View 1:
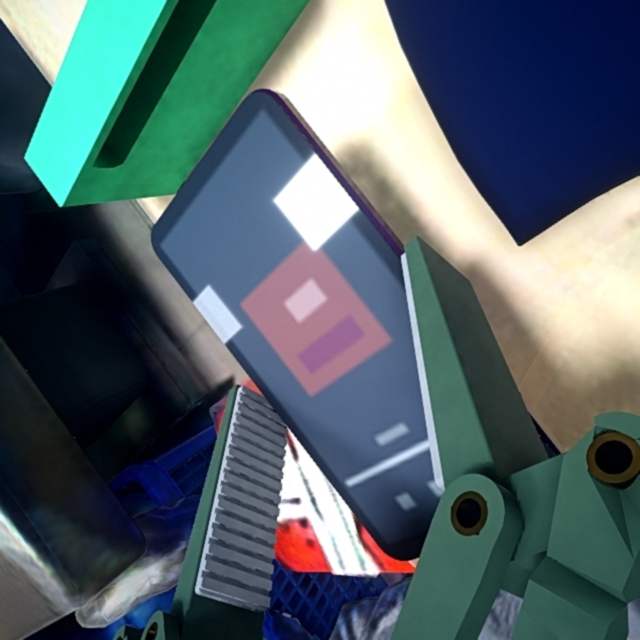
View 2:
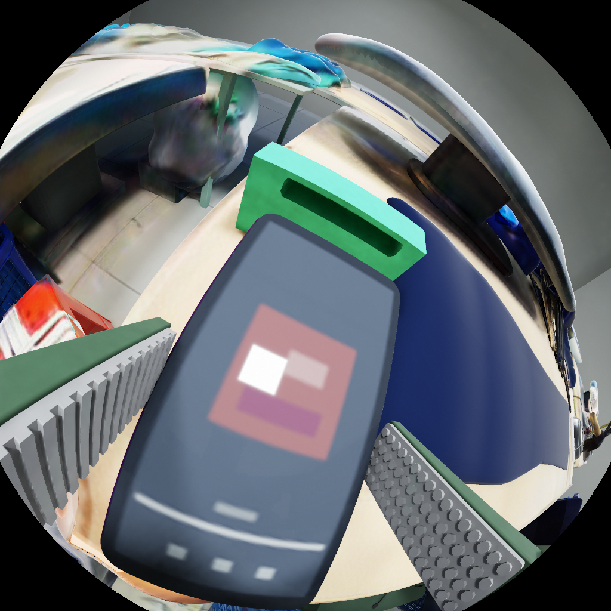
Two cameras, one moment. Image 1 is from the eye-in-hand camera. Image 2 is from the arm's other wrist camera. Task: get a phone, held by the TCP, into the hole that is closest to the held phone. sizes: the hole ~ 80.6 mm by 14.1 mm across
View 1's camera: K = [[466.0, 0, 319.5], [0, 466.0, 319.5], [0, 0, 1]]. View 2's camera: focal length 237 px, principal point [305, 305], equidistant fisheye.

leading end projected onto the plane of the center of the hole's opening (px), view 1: [136, 83]

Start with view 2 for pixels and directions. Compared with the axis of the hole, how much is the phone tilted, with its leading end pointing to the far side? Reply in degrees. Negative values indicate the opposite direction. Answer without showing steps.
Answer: -1

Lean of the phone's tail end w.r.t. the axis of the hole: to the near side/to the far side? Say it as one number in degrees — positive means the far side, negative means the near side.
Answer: 1
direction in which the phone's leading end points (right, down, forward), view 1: [-0.61, -0.79, 0.04]
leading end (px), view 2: [335, 250]
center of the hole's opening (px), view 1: [151, 86]
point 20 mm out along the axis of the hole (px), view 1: [184, 130]
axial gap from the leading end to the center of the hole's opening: 36.0 mm

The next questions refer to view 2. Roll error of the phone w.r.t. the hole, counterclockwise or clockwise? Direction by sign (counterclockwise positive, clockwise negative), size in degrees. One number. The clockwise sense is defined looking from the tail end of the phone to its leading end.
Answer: -1
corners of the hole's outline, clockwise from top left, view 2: [286, 176], [404, 246], [391, 258], [278, 194]
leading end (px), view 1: [199, 166]
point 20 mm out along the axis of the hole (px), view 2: [336, 238]
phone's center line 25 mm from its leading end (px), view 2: [321, 292]

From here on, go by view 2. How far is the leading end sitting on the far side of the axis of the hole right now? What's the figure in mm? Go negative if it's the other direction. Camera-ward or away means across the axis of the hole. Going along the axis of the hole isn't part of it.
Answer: -6.2

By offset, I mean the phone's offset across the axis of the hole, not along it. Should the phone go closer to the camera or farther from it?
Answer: Farther
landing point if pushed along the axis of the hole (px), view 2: [349, 211]
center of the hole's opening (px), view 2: [343, 218]

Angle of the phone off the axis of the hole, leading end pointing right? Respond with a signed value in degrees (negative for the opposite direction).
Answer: 0
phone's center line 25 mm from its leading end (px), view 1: [245, 225]

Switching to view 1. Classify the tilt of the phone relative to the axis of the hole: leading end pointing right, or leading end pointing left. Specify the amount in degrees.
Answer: 1° left
